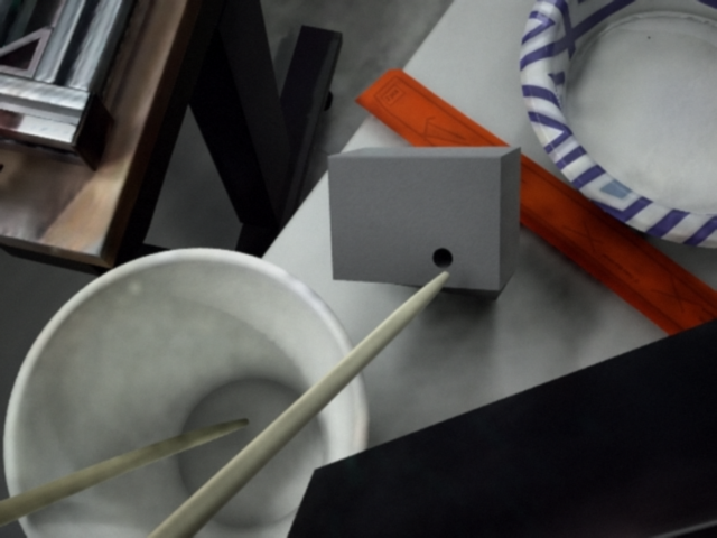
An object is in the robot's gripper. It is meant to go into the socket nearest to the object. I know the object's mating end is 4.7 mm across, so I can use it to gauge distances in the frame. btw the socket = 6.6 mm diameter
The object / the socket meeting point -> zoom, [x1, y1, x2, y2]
[390, 210, 510, 330]
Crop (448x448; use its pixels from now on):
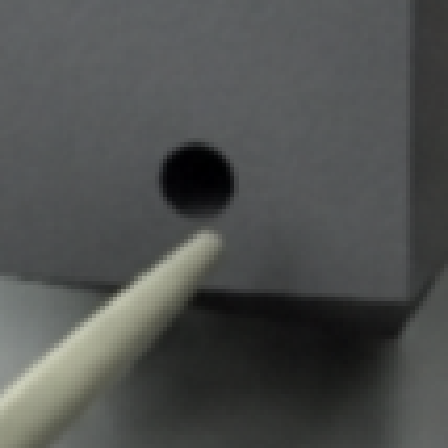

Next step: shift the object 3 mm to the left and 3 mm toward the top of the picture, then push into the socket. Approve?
Not yet. Tilt the object's rear end 5° to the right and 5° toward the top of the picture, pivoting on its leading end. Then make that move, and push it straight in.

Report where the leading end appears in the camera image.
(210, 246)

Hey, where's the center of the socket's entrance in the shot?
(197, 181)

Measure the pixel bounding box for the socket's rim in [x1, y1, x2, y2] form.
[160, 143, 234, 219]

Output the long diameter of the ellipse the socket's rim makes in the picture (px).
78 px

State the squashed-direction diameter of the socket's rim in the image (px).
73 px

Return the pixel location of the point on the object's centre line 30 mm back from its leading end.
(71, 378)

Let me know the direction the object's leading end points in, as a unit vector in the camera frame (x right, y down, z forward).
[0.44, -0.31, 0.84]

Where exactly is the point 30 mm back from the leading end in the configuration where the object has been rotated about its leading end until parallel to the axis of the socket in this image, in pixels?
(106, 345)

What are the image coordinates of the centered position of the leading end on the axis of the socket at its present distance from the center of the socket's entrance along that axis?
(170, 204)

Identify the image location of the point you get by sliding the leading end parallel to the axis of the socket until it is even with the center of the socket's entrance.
(236, 222)
